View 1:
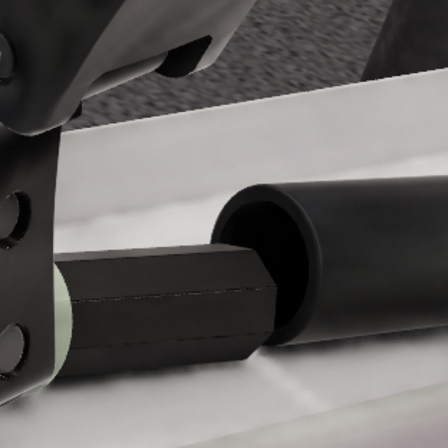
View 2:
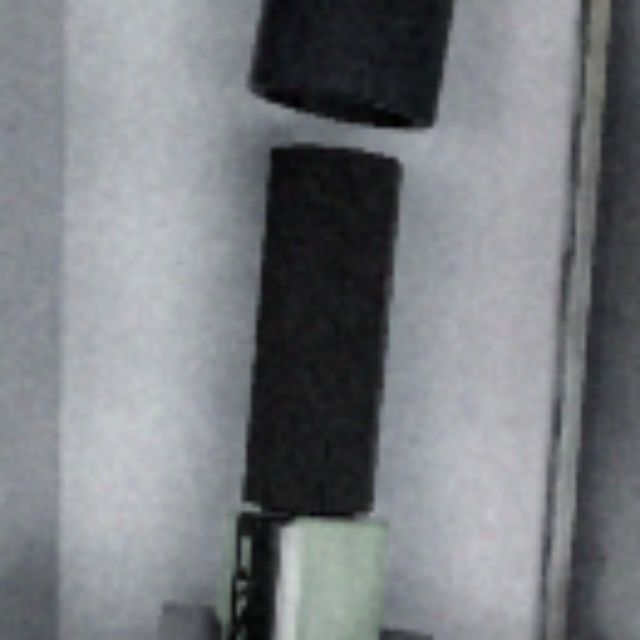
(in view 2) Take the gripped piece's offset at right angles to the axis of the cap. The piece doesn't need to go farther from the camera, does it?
No, it doesn't.
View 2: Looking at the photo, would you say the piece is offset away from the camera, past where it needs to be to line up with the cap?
Yes
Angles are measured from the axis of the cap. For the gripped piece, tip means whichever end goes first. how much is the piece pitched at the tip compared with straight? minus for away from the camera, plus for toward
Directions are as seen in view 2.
-3°
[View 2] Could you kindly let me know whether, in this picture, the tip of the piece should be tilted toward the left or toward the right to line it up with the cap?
The tip should be tilted toward the right.
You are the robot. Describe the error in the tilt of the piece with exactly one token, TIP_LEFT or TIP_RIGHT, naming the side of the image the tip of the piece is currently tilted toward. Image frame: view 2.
TIP_LEFT
